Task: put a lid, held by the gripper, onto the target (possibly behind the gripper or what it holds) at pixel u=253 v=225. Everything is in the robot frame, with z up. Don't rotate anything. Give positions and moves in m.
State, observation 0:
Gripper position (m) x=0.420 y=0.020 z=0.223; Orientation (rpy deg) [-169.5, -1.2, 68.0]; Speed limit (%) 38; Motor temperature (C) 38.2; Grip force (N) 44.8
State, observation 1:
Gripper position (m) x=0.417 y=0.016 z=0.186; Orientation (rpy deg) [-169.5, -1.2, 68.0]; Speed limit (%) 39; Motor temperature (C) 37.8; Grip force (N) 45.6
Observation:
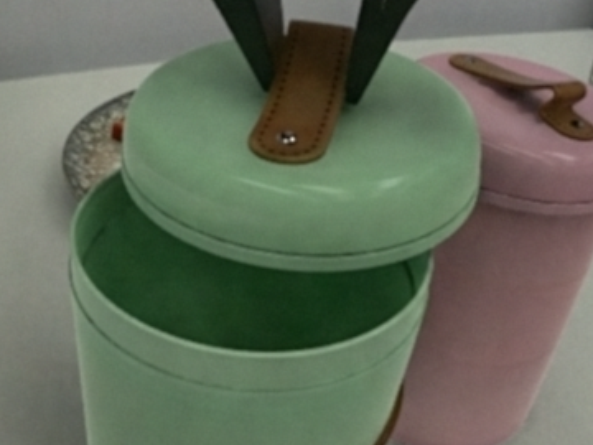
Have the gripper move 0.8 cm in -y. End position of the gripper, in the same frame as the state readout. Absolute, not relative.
x=0.417 y=0.008 z=0.186
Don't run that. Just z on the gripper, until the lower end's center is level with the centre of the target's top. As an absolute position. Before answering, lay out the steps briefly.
Now at x=0.417 y=0.016 z=0.186
Move by x=0.000 y=0.000 z=-0.007
x: 0.417 + 0.000 = 0.417
y: 0.016 + 0.000 = 0.016
z: 0.186 - 0.007 = 0.179
So: x=0.417 y=0.016 z=0.179
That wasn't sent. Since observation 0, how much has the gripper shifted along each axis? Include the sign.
x=-0.003 y=-0.004 z=-0.037
